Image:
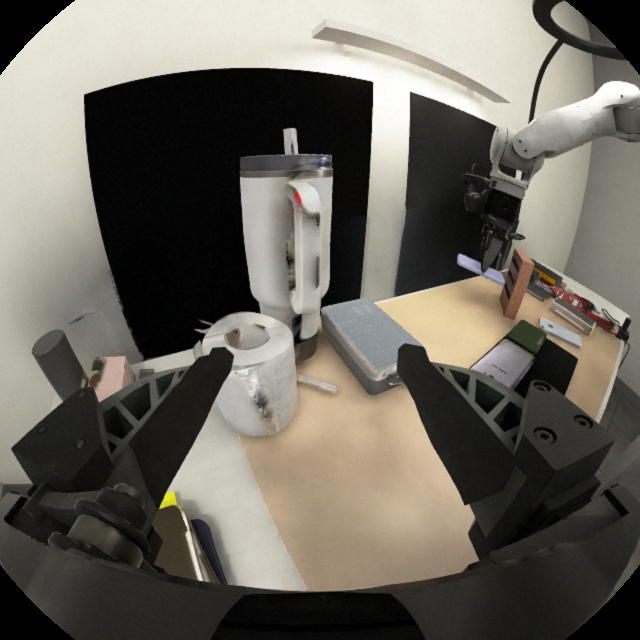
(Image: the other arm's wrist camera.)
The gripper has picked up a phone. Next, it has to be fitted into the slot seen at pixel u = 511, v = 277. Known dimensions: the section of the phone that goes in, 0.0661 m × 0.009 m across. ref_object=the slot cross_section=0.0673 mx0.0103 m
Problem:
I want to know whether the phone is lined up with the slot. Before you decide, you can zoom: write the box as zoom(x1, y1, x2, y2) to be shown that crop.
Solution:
zoom(420, 230, 520, 330)
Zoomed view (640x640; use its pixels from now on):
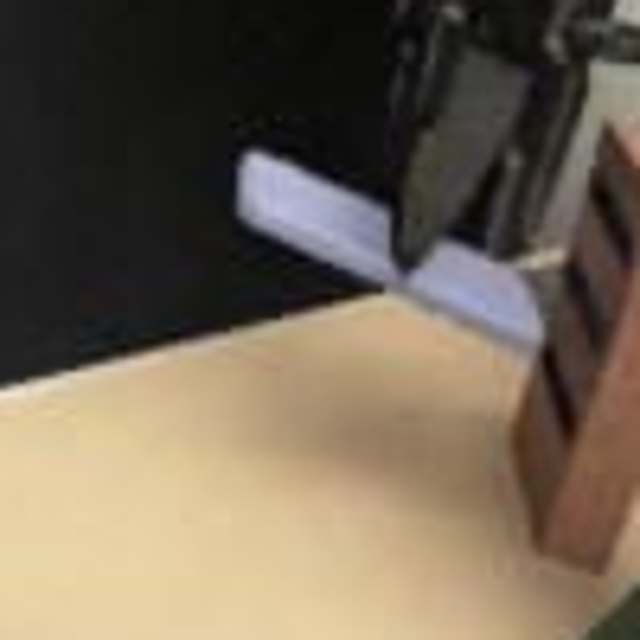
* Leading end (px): x=532, y=318
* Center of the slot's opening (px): x=584, y=303
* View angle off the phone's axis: 74 degrees
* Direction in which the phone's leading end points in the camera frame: [0.88, 0.40, -0.27]
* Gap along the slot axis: 14.9 mm
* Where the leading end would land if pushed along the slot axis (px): x=571, y=330

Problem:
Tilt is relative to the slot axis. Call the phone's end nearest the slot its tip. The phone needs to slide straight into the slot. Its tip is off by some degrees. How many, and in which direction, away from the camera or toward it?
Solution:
3 degrees, away from the camera.

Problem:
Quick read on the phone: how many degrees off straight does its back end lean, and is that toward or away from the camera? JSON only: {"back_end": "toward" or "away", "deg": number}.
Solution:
{"back_end": "toward", "deg": 3}

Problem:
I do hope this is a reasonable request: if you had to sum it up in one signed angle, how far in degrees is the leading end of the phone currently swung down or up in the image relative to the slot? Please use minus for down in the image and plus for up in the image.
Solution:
-9°
